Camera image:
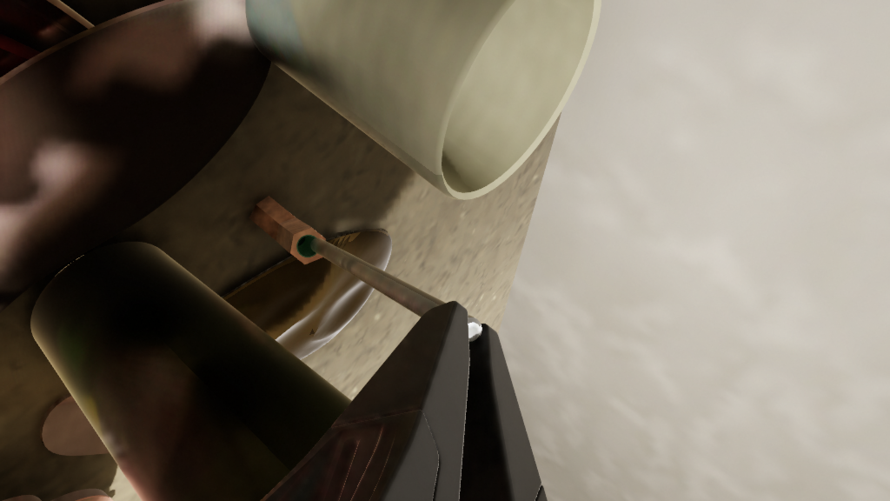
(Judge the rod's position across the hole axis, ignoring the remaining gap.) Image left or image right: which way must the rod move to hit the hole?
Image left
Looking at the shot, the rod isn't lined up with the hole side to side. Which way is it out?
Right
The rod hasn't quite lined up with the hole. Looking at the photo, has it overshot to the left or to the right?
It has overshot to the right.
